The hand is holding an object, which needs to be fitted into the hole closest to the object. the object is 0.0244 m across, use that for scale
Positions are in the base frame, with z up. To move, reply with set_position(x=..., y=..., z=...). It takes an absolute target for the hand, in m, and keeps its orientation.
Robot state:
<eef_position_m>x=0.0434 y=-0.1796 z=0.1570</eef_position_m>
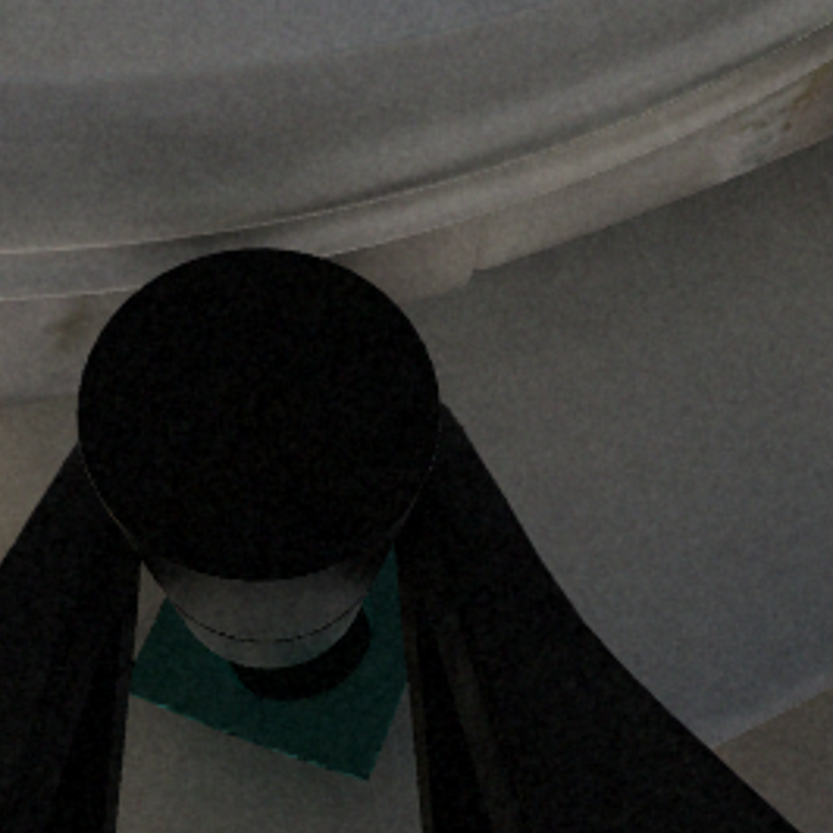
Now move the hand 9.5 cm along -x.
set_position(x=-0.0516, y=-0.1796, z=0.1570)
